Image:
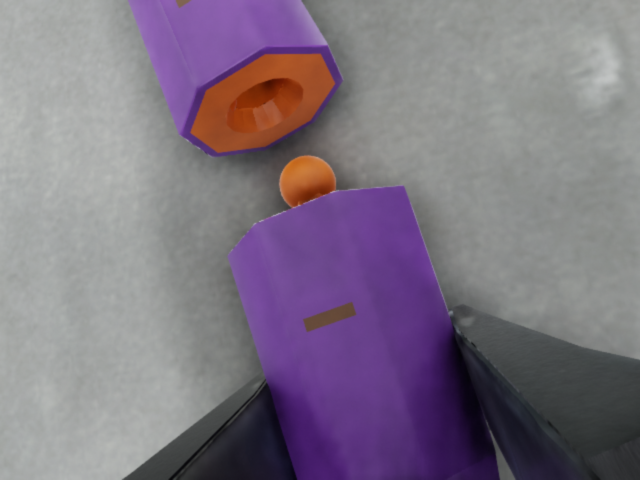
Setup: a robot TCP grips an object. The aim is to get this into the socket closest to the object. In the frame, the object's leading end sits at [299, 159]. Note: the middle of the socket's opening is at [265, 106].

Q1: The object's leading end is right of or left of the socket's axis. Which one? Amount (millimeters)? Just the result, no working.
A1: right, 1.5 mm

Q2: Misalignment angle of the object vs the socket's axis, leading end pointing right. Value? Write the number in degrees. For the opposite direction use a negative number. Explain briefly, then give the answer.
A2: Leading end at [299, 159]
50 mm back along its center line: [384, 416]
If it were straight, that would be at [420, 400]
The difference has a component of 39.1 px left
At about 5.83 px/mm, that's 39.1 / 5.83 = 6.7 mm
Its rear end leans asin(6.7 / 50) = 8° that way, so its leading end points right
Answer: 8

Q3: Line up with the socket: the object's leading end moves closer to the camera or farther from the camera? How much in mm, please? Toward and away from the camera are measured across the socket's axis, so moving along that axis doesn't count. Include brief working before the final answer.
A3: Leading end at [299, 159], socket at [265, 106]
Gap along the axis ≈ 14.6 mm
Pushed straight in, it lands at [269, 99]
Its miss has a component of 3.8 px closer to the camera
Scale that way ≈ 2.57 px/mm
Offset = 3.8 / 2.57 = 1.5 mm
Answer: farther, 1.5 mm

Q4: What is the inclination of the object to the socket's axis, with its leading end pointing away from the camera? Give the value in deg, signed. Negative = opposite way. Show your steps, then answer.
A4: If it were straight, the object would be seen about 67° from end-on
It's seen about 65° from end-on
Its rear end leans 67 - 65 = 2° closer to the camera, so its leading end points farther from the camera
Answer: 2
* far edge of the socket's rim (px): [274, 124]
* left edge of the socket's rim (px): [229, 124]
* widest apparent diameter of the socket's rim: 81 px
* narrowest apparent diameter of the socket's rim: 42 px
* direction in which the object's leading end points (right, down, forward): [-0.30, -0.92, 0.26]
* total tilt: 8°
